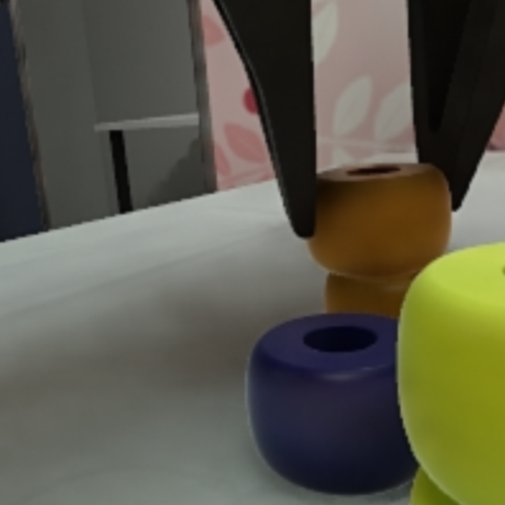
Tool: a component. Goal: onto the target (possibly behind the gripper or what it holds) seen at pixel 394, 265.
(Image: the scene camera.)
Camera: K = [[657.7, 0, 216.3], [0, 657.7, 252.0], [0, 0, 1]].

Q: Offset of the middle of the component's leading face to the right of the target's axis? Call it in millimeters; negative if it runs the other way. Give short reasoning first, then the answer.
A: Lower end at [377, 261], target at [394, 265]
Gap along the axis ≈ 0.2 mm
Pushed straight on, it lands at [377, 262]
Its miss has a component of 16.4 px to the left
Scale that way ≈ 5.15 px/mm
Offset = 16.4 / 5.15 = 3.2 mm
Final answer: -3.2
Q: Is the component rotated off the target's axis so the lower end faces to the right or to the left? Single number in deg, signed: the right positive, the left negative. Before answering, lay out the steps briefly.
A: Lower end at [377, 261]
10 mm back along its center line: [375, 213]
If it were straight, that would be at [375, 212]
The difference has a component of 0.5 px to the left
At about 5.16 px/mm, that's 0.5 / 5.16 = 0.1 mm
Its top leans asin(0.1 / 10) = 1° that way, so its lower end points to the right
Final answer: 1
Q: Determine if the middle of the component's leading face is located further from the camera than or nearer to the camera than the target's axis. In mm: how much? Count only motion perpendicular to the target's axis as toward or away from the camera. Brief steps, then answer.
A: Lower end at [377, 261], target at [394, 265]
Gap along the axis ≈ 0.2 mm
Pushed straight on, it lands at [377, 262]
Its miss has a component of 3.6 px further from the camera
Scale that way ≈ 1.29 px/mm
Offset = 3.6 / 1.29 = 2.8 mm
Final answer: 2.8 mm further
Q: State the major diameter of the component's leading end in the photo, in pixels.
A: 131
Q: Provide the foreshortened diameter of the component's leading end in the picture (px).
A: 34
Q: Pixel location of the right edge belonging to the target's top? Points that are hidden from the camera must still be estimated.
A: [461, 263]
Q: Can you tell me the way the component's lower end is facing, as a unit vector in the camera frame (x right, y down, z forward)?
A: [0.11, 0.97, 0.24]
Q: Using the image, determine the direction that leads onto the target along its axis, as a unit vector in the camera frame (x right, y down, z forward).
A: [0.09, 0.97, 0.23]
